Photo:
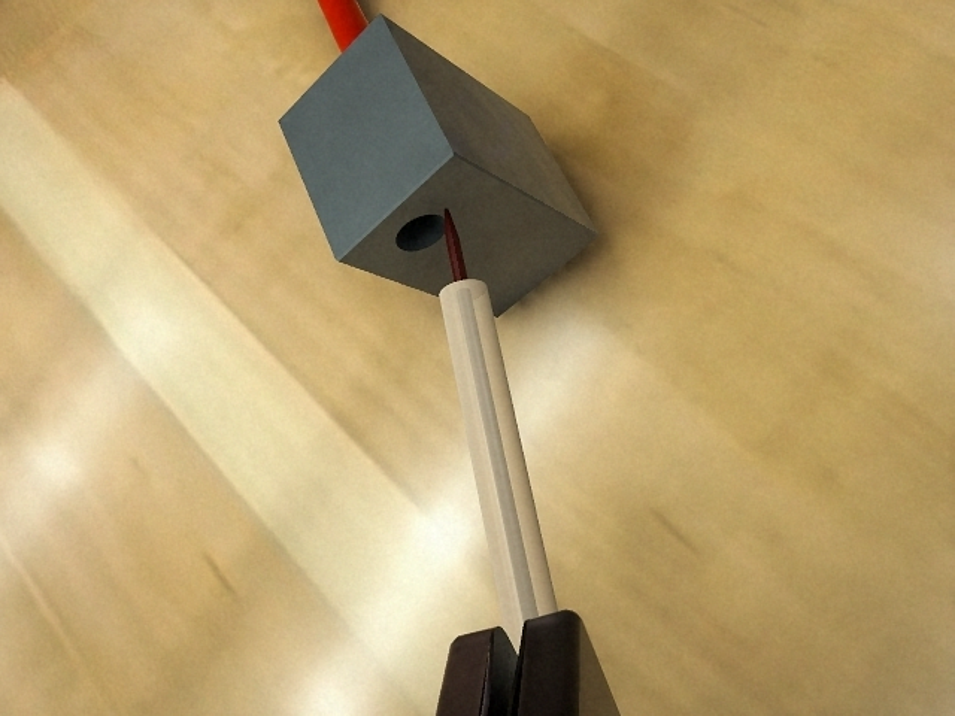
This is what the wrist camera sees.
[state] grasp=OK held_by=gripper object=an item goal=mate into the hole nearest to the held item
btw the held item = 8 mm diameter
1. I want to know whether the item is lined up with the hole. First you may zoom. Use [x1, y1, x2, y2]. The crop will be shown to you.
[340, 100, 590, 350]
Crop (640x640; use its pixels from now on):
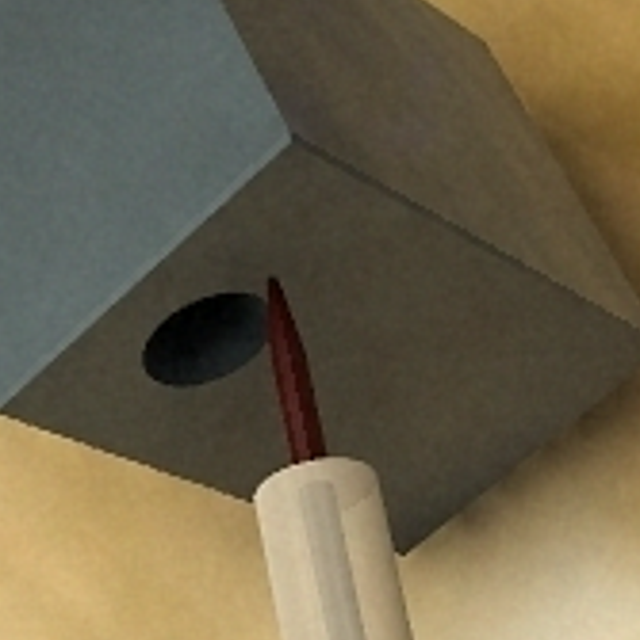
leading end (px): [272, 279]
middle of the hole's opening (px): [208, 340]
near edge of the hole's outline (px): [189, 303]
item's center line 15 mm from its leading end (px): [312, 475]
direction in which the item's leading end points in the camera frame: [-0.19, -0.90, 0.39]
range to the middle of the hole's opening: 16.5 cm
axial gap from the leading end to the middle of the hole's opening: 0.1 cm
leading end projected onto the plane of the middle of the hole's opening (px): [265, 265]
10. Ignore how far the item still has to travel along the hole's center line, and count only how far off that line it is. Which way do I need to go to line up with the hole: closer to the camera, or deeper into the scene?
Deeper into the scene.
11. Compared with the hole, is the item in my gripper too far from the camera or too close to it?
It's too close to the camera.
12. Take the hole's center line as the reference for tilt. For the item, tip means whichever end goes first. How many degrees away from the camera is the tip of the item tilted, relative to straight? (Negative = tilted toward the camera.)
-3°
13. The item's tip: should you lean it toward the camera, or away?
away
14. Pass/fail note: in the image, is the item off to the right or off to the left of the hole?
Off to the right
